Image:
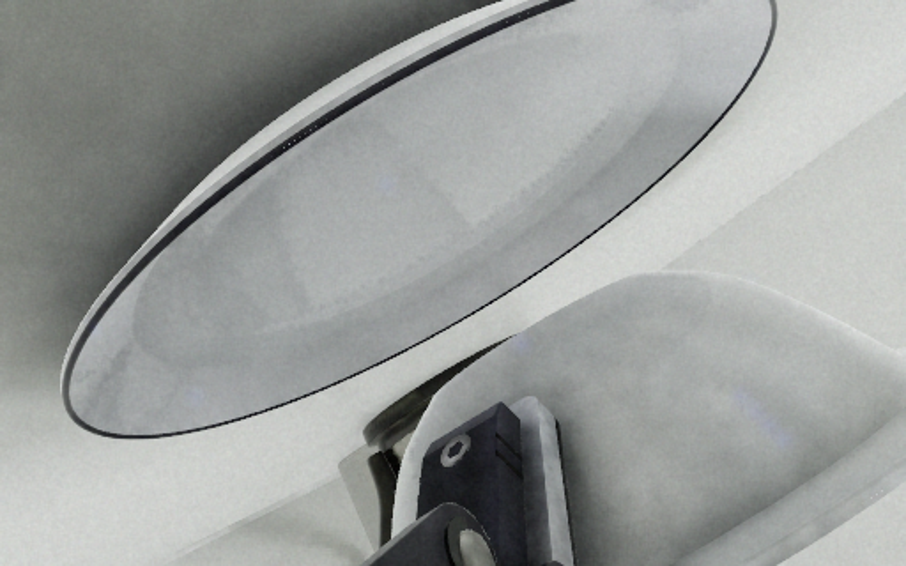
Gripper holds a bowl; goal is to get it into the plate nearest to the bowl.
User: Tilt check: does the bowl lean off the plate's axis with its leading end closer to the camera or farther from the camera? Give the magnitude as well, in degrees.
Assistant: 1° farther
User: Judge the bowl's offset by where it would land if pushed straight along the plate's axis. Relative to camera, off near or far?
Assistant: Near
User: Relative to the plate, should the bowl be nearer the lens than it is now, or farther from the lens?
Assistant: Farther
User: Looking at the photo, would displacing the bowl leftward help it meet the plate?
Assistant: Yes
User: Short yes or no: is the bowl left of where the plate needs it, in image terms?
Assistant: No
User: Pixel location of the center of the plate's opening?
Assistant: (447, 253)
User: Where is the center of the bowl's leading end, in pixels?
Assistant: (542, 339)
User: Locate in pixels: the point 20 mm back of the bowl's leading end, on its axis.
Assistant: (587, 413)
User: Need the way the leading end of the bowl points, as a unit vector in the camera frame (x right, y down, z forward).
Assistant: [-0.49, -0.84, 0.24]
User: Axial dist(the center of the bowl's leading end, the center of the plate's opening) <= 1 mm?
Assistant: No
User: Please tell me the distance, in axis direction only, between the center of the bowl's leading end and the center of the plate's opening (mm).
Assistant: 34.8
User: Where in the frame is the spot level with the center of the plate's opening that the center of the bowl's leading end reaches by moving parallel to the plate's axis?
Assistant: (469, 220)
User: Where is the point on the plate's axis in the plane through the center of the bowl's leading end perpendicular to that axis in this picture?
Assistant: (513, 364)
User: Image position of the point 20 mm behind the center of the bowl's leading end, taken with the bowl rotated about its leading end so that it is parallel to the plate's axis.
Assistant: (588, 413)
